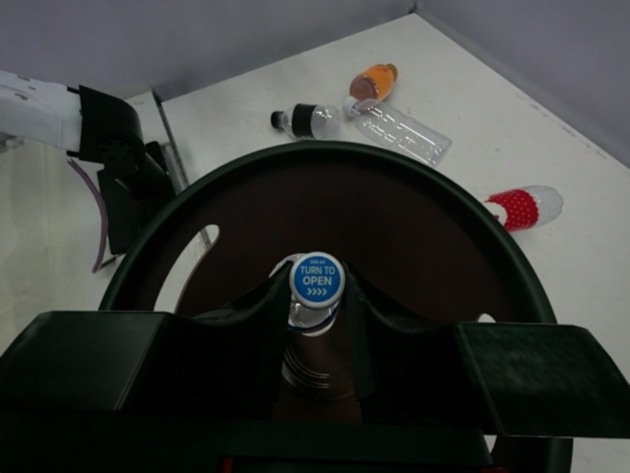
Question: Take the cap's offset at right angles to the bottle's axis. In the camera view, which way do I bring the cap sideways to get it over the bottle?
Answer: To the left
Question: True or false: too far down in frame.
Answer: True
